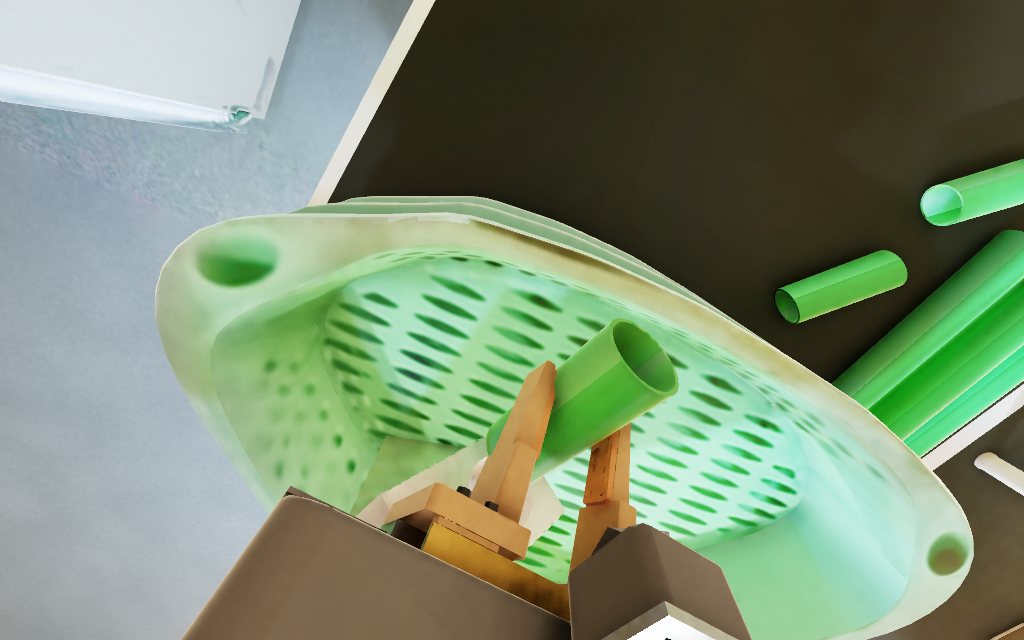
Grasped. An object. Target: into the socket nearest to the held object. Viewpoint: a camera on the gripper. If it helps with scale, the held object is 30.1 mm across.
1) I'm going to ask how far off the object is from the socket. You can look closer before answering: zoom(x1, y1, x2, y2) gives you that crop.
zoom(400, 270, 710, 580)
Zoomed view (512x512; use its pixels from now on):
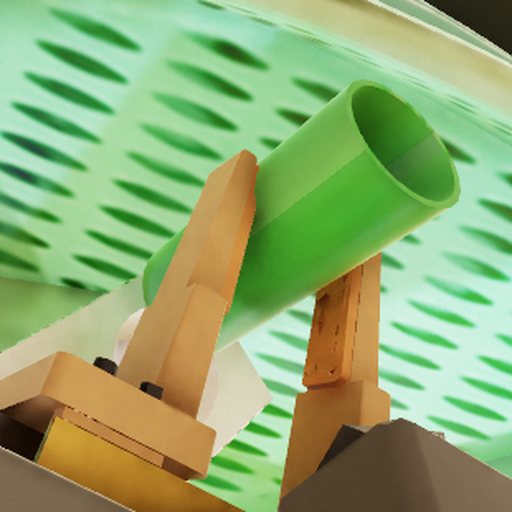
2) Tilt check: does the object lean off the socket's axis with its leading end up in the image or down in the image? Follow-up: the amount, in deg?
down, 1°
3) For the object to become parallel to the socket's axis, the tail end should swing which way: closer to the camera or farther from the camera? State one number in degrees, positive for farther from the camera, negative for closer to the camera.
-1
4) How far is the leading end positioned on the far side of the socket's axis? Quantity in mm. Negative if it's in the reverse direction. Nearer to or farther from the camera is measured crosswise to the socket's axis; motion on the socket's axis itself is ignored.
+6
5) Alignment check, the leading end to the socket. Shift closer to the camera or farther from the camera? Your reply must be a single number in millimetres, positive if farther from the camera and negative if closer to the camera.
-6
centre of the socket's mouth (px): [167, 367]
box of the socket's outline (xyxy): [113, 306, 218, 435]
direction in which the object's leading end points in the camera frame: [-0.55, 0.60, 0.58]
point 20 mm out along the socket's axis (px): [210, 341]
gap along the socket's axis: 15 mm
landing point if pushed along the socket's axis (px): [161, 318]
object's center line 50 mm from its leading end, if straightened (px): [317, 208]
